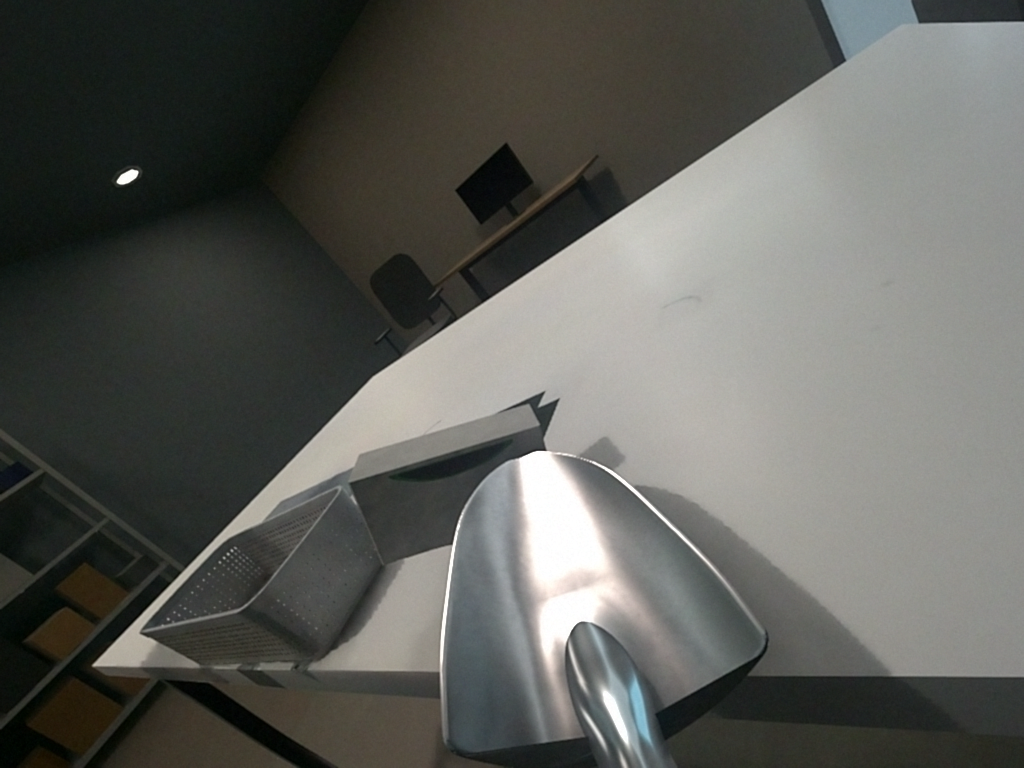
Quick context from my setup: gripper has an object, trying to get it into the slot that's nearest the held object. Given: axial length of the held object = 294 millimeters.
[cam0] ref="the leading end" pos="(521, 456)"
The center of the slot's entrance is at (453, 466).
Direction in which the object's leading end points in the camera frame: [-0.15, -0.30, 0.94]
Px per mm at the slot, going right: 2.0
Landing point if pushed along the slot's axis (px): (517, 445)
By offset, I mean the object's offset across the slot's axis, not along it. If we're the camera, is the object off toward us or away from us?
toward us
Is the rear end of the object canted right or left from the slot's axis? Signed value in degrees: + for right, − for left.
1
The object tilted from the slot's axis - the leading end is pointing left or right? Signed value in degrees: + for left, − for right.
1
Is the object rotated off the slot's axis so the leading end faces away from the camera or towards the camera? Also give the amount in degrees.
Towards, 2 degrees
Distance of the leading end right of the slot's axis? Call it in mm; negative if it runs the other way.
33.5
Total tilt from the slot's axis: 2 degrees
